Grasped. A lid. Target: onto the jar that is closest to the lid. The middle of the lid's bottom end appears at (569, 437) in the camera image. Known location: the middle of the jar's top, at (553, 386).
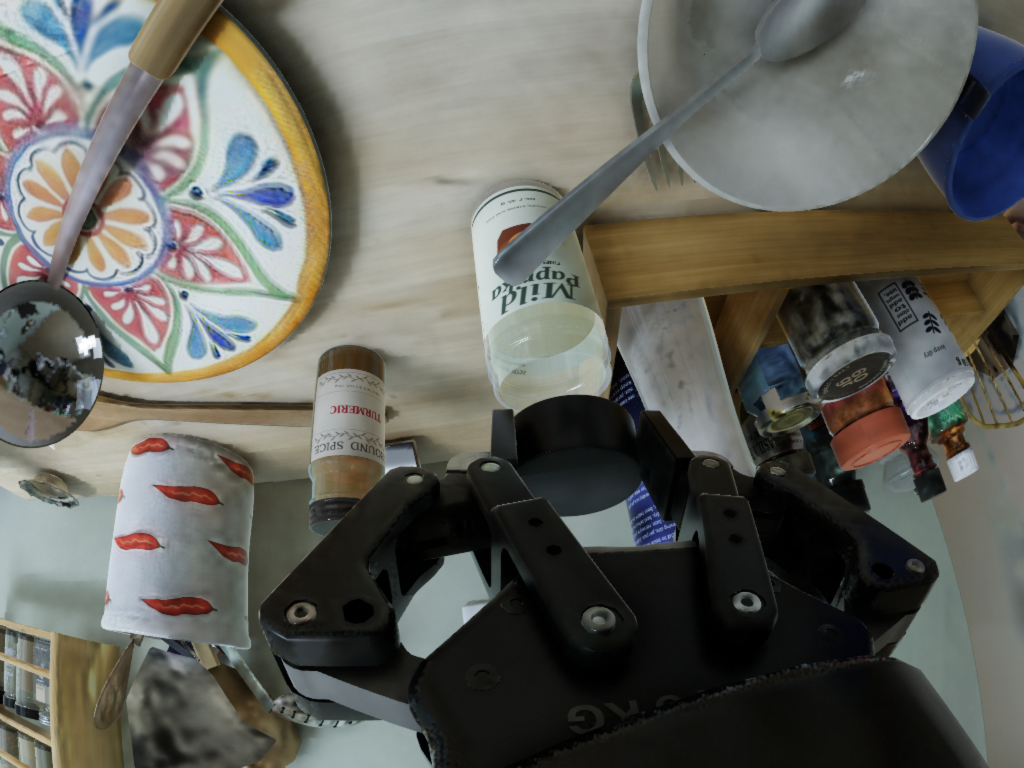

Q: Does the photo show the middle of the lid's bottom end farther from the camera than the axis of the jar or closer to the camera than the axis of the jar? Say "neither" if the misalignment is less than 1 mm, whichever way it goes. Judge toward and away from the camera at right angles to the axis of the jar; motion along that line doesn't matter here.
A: Farther
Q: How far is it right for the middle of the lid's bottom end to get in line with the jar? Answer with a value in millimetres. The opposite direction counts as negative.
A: -2.0
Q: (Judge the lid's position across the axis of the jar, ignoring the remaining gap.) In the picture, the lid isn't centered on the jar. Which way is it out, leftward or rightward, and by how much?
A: Rightward, 2.0 mm
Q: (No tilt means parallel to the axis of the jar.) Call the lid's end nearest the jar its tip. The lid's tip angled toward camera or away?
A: away
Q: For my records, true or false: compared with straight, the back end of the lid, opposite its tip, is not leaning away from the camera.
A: True
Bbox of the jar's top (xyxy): [493, 351, 613, 415]
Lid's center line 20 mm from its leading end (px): (574, 483)
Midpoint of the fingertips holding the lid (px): (574, 432)
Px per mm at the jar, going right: 2.7
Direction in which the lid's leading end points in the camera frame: [-0.02, -0.74, 0.67]
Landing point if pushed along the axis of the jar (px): (562, 400)
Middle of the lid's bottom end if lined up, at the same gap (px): (561, 424)
